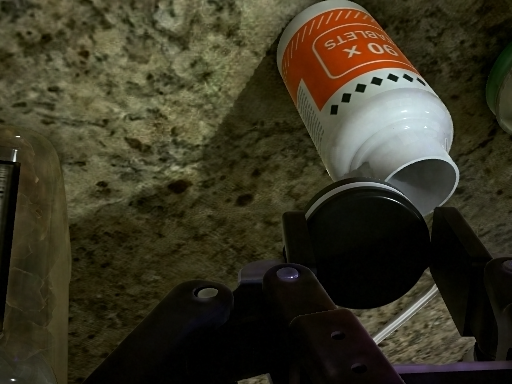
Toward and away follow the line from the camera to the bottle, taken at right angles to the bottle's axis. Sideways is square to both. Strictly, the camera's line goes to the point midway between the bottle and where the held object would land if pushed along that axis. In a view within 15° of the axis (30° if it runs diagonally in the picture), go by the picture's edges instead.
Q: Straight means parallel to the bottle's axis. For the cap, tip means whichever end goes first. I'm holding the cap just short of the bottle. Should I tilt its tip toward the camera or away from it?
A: Toward the camera.

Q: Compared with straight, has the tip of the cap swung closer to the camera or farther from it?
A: farther

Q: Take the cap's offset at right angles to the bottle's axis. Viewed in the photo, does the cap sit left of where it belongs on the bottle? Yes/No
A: Yes

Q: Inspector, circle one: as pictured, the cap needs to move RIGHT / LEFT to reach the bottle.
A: Right

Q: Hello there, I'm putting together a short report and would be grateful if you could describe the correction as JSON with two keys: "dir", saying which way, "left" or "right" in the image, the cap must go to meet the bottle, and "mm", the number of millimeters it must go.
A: {"dir": "right", "mm": 25}

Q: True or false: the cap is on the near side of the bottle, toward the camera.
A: True
